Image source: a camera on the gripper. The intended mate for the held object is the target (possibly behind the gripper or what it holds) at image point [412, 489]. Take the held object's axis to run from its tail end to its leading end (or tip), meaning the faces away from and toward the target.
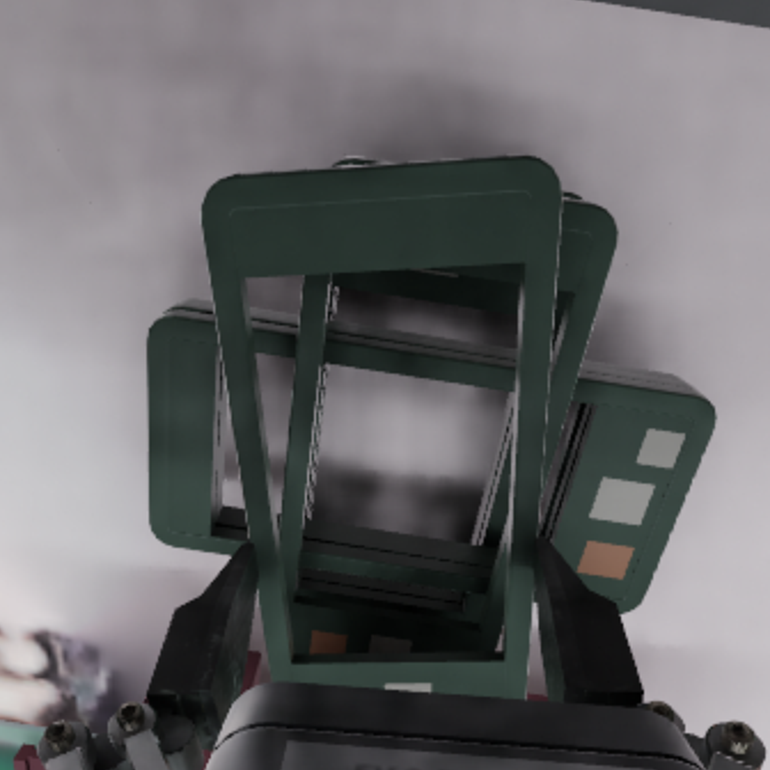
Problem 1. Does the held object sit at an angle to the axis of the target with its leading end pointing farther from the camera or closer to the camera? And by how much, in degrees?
0°

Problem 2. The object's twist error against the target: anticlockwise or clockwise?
The twist error is anticlockwise.

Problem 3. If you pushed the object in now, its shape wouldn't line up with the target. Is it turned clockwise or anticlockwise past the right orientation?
It's turned anticlockwise past it.

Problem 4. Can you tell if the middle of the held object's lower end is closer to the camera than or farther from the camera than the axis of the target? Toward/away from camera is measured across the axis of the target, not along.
Closer

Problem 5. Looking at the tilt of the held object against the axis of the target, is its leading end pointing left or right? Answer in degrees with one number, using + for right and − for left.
-1

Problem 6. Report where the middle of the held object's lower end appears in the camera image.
(391, 507)

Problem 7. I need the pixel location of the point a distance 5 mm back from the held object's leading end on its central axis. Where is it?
(390, 516)

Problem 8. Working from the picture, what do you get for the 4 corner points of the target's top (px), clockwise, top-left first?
(311, 159), (630, 208), (479, 713), (264, 680)

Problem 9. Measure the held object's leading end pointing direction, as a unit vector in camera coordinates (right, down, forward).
[0.06, -0.50, 0.86]

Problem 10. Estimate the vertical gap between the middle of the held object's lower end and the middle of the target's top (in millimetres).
21.4 mm

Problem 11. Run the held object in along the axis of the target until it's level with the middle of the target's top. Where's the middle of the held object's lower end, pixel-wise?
(393, 474)

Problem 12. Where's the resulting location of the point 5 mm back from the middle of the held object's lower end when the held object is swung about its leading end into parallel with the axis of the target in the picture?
(390, 516)
